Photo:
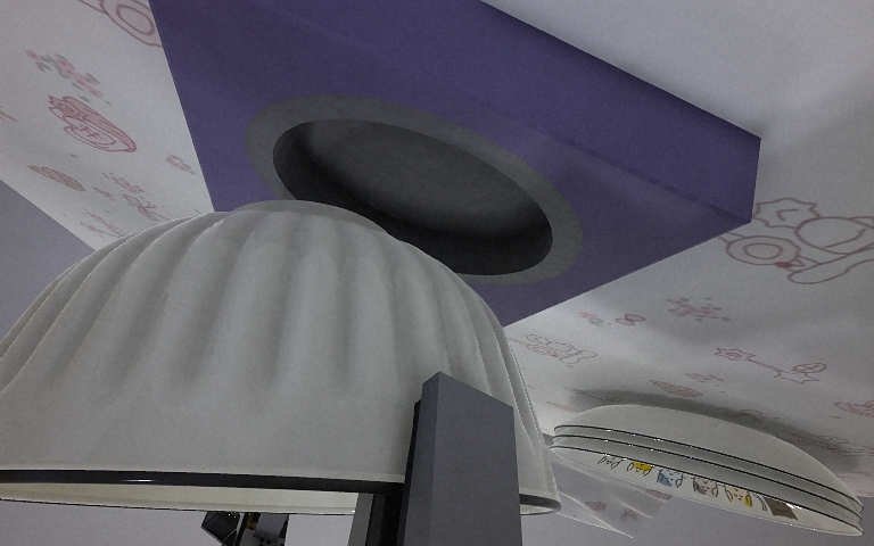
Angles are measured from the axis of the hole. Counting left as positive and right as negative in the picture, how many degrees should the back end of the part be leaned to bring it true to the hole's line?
13.7°
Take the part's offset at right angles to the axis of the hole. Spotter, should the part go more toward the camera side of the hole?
No
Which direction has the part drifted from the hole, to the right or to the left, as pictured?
It has drifted to the left.
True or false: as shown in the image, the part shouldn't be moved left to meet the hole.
True
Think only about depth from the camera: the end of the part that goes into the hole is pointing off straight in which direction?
Away from the camera
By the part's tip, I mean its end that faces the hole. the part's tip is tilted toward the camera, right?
no
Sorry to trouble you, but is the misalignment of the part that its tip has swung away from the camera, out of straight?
Yes
